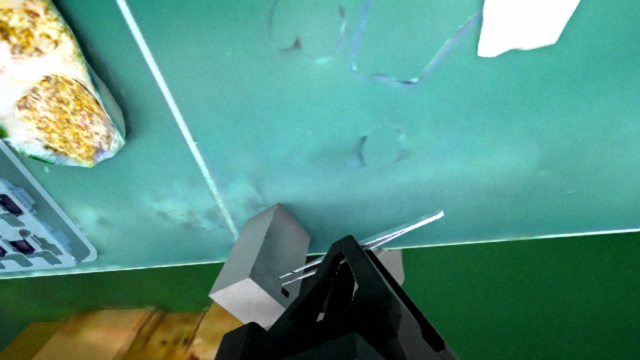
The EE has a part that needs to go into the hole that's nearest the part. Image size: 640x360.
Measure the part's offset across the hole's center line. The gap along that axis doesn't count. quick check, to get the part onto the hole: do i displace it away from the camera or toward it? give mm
away from the camera, 5.3 mm
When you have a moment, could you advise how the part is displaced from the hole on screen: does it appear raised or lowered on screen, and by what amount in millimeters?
Raised, 8.2 mm
